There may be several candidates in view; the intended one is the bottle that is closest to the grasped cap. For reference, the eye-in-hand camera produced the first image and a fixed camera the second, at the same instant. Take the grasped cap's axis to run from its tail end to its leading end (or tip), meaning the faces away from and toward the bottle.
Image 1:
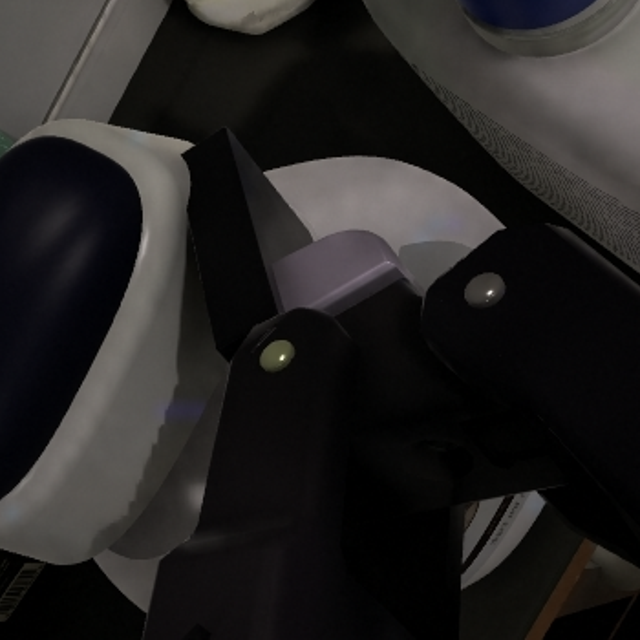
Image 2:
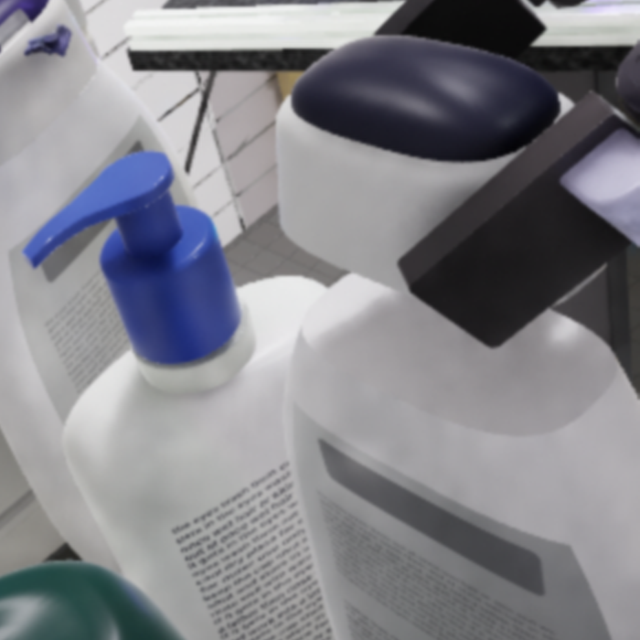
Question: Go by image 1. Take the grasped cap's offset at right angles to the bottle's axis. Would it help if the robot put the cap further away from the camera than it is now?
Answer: Yes
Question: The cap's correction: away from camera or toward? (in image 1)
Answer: Away from the camera.
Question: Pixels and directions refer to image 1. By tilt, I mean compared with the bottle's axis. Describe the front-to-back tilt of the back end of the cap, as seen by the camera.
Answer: Leaning toward the camera
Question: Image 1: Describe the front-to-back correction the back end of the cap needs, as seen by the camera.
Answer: Leaning away from the camera
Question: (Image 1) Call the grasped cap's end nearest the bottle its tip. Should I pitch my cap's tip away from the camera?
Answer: No.
